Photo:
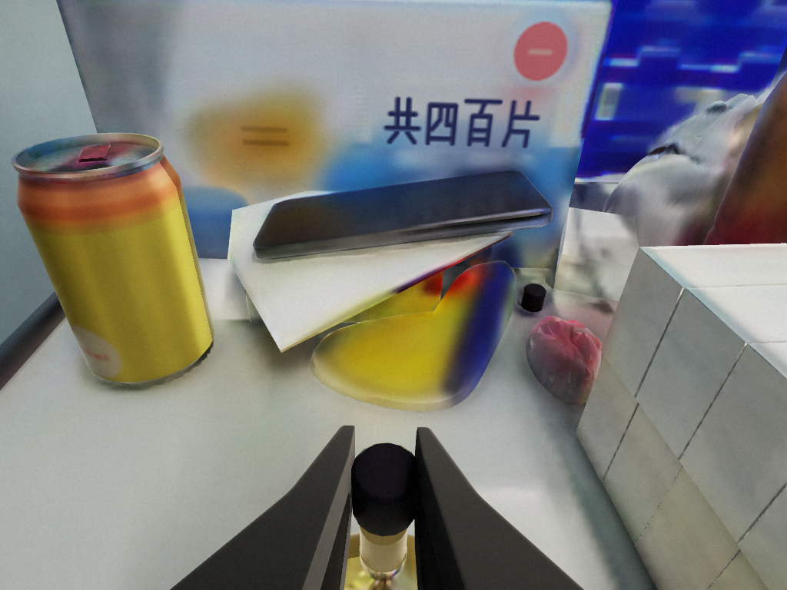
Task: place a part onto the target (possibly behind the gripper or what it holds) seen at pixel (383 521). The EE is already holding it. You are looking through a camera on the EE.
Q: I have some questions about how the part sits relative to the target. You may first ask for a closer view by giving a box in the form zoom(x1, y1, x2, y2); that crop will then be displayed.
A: zoom(290, 440, 440, 590)
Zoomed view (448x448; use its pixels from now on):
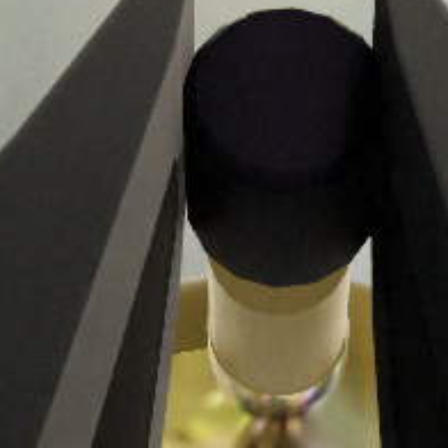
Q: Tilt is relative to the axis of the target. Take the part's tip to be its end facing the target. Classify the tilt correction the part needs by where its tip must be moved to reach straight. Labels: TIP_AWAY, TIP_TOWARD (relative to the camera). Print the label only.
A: TIP_TOWARD
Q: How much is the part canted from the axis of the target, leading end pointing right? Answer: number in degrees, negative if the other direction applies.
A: -1
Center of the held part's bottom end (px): [282, 193]
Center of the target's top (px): [279, 244]
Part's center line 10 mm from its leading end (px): [285, 118]
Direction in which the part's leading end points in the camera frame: [-0.03, 0.81, 0.59]
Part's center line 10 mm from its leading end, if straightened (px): [284, 112]
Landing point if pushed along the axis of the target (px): [281, 245]
